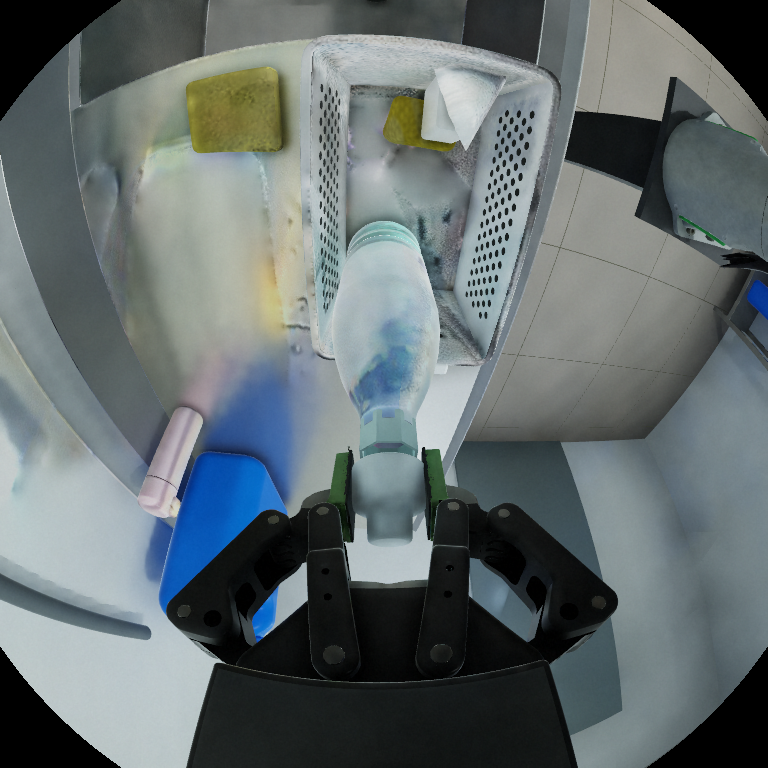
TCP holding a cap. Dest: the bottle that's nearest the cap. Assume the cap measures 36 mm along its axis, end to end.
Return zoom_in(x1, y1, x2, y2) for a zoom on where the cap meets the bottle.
zoom_in(320, 420, 490, 590)
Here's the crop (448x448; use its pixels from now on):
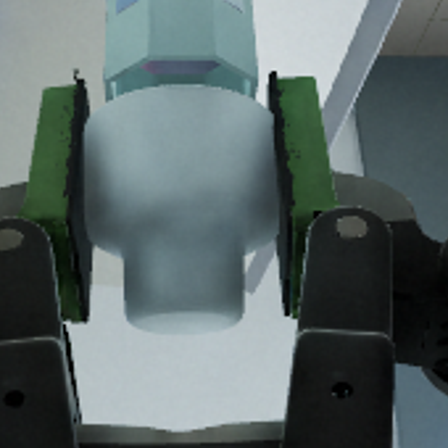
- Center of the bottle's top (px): (180, 97)
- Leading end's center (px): (180, 129)
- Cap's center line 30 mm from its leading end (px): (184, 289)
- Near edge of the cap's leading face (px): (179, 80)
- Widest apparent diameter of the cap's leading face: 193 px
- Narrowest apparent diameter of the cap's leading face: 88 px
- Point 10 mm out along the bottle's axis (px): (181, 146)
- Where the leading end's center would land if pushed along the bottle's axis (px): (180, 103)
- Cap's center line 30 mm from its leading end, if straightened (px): (183, 287)
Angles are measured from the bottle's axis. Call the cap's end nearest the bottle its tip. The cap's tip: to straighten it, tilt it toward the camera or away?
Away, by 2.8°.
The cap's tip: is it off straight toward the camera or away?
Toward, by 2.8°.
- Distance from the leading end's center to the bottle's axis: 2.0 mm
